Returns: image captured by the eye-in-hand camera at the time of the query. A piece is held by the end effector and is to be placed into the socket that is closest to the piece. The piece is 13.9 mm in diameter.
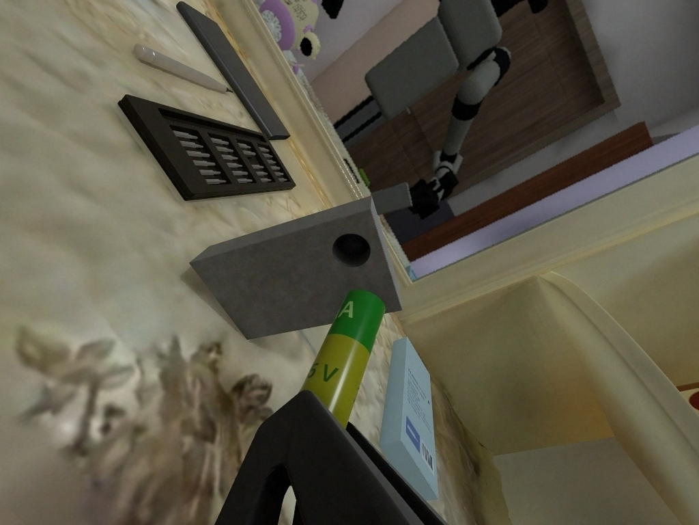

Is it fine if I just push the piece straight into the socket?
No. Swing the piece's rear end 14.4 deg right and 14.2 deg toward the camera, pivoting on its leading end. Move the piece 8 mm left and 2 mm toward the camera. Then slide it straight in.
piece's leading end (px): (366, 300)
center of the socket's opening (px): (351, 251)
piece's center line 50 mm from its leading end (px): (292, 482)
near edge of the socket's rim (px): (353, 233)
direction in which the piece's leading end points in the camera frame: [0.36, -0.66, 0.67]
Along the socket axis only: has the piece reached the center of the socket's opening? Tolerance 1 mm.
no
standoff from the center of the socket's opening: 30 mm
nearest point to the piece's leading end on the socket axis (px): (343, 293)
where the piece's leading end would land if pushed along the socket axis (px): (368, 257)
